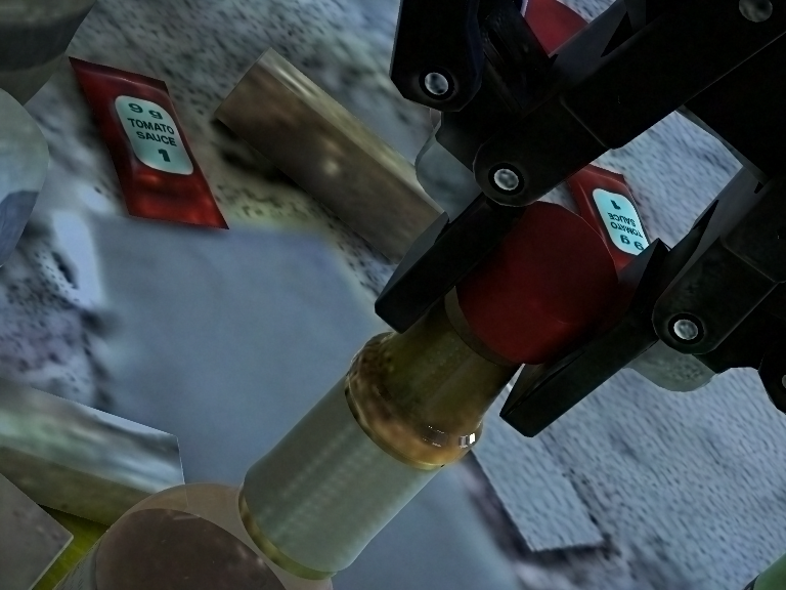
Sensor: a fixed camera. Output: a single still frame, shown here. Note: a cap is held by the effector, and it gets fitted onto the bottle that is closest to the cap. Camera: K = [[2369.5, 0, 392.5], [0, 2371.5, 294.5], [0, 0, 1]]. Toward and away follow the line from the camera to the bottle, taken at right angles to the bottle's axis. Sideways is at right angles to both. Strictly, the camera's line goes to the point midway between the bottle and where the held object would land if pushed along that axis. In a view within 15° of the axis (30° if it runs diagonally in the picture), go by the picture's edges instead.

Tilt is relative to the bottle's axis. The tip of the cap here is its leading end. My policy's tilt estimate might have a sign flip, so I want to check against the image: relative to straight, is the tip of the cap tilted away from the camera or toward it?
The tip is tilted away from the camera.

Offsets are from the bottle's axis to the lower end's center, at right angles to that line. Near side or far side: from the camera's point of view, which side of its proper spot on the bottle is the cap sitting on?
Near side
